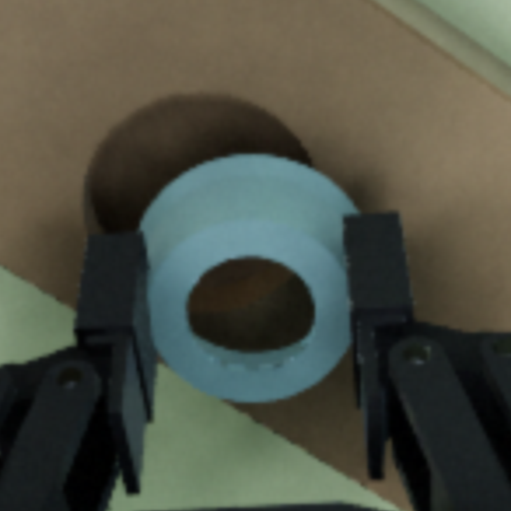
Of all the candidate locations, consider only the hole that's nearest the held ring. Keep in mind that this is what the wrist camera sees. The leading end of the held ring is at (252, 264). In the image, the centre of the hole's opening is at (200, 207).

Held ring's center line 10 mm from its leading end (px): (251, 295)
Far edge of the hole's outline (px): (198, 313)
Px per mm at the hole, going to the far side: 6.0
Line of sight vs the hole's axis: 23°
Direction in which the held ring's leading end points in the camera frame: [0.06, -0.44, 0.90]
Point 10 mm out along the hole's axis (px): (198, 233)
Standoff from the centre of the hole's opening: 6.9 mm
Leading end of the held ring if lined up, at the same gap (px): (199, 224)
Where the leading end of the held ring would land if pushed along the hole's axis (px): (251, 245)
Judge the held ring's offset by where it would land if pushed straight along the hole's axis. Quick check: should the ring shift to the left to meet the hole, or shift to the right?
It should shift to the left.
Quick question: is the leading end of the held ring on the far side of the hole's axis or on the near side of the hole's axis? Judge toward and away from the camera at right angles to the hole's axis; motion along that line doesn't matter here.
Far side
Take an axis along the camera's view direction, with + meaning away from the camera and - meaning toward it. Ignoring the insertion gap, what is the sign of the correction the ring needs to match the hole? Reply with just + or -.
-
